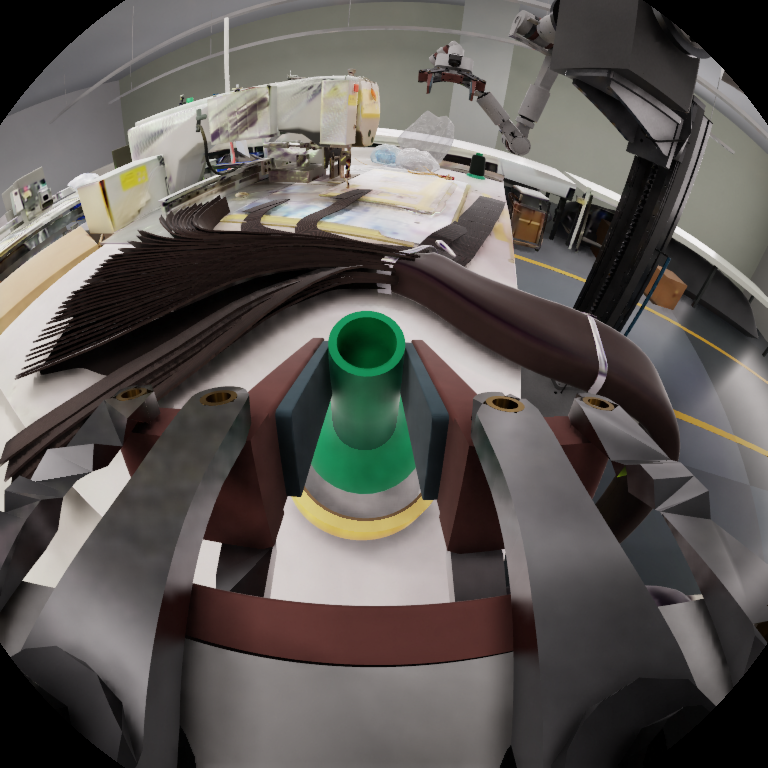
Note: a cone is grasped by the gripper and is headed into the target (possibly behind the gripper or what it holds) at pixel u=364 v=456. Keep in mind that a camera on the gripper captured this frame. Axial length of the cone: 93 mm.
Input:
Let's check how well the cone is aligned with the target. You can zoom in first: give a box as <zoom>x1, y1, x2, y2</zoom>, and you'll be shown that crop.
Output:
<zoom>170, 220, 600, 650</zoom>
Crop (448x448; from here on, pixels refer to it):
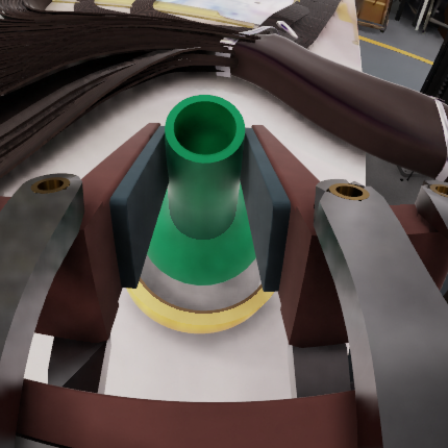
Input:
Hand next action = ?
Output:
Tilt the cone's top 17° farther from the camera, pivoting on its leading end. Move the cone 6.5 mm closer to the camera. Then guide it straight in.
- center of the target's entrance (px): (202, 245)
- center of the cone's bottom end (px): (202, 221)
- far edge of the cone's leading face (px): (206, 162)
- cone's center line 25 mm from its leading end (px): (203, 207)
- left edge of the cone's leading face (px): (138, 216)
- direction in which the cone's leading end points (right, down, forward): [-0.07, 0.41, 0.91]
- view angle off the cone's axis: 15°
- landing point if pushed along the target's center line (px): (201, 236)
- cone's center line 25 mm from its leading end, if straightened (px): (204, 193)
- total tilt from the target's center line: 17°
